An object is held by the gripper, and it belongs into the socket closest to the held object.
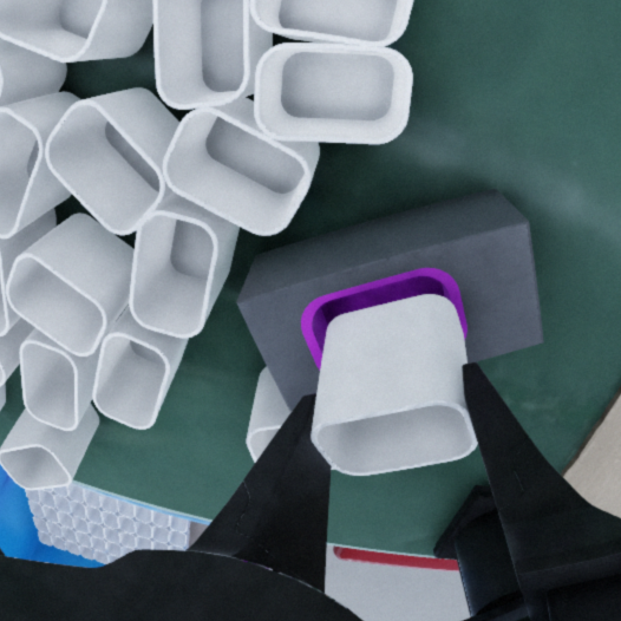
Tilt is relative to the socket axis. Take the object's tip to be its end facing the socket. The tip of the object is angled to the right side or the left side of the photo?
It is angled to the right side.
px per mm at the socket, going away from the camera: 2.6
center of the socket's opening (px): (385, 329)
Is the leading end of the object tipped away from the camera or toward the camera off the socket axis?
toward
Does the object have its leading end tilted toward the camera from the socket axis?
yes
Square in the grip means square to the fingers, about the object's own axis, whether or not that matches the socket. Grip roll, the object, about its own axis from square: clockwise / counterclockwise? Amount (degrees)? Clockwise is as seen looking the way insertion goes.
counterclockwise, 1°
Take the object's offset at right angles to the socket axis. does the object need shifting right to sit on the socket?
no
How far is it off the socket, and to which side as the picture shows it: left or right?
3 mm to the right
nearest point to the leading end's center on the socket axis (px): (386, 337)
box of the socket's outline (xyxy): [312, 277, 456, 376]
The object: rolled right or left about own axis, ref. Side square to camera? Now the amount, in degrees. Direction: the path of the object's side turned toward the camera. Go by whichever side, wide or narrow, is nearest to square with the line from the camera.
left, 18°
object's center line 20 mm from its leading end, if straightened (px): (401, 371)
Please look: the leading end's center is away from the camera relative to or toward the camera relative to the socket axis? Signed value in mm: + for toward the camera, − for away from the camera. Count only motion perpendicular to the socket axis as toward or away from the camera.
1
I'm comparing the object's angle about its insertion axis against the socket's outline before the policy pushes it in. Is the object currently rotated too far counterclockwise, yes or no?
Yes.
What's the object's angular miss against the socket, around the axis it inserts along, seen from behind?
3 degrees counterclockwise
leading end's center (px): (395, 334)
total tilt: 12°
